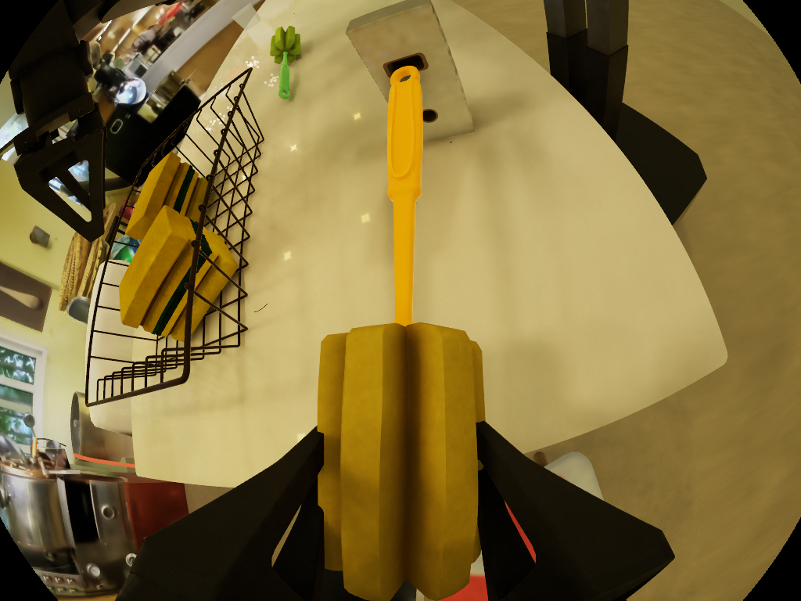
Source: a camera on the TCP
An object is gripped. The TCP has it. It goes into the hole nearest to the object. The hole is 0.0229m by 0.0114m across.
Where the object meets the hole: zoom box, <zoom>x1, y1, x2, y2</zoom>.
<zoom>360, 30, 460, 130</zoom>
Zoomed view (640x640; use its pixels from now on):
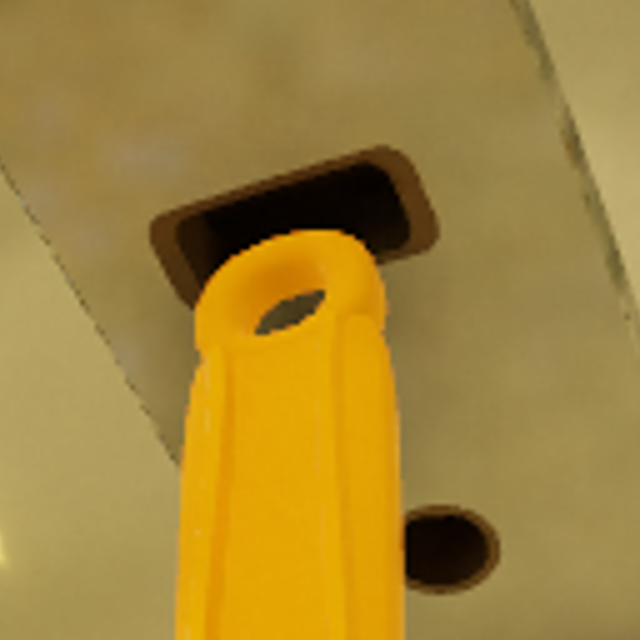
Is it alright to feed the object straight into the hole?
No. Move the object 2 mm to the far side. Then guide it straight in.
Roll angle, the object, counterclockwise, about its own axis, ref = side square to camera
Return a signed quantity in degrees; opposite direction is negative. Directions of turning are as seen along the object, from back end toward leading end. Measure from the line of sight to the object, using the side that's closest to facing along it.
22
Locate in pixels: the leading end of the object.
(290, 254)
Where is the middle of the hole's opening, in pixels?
(293, 231)
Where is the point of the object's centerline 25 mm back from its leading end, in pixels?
(289, 383)
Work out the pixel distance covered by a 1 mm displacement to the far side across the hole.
7.9
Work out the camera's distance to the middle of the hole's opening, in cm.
22.2 cm
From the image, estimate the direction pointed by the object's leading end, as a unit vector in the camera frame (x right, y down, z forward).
[0.01, -0.95, 0.31]
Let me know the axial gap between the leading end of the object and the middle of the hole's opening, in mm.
9
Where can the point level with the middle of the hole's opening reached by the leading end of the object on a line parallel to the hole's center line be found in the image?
(291, 215)
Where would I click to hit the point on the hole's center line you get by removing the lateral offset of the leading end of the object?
(292, 271)
